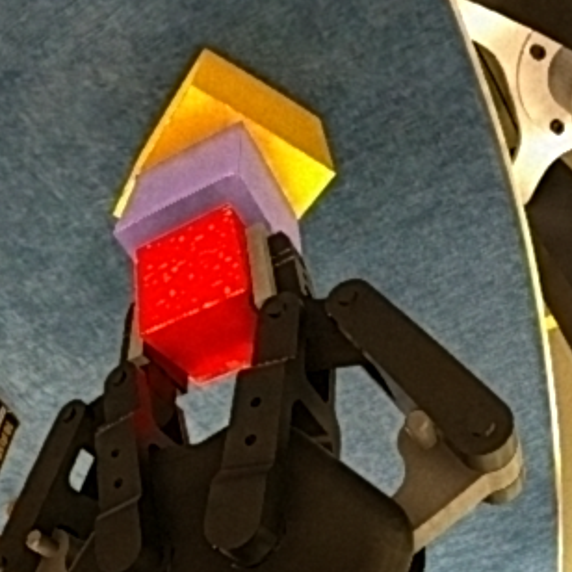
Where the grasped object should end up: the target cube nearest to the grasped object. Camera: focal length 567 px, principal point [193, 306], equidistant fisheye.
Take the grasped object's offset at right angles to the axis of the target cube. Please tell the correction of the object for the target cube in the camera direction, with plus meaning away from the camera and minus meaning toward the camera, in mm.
+5.2 mm

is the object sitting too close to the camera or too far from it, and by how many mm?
too close to the camera, 5.2 mm

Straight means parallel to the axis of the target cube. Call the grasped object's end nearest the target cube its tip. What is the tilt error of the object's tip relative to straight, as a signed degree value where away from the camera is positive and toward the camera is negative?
-12°

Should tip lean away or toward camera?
away

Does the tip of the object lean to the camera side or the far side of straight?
It leans to the camera side, by 12°.

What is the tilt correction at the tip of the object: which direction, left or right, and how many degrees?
Right, 12°
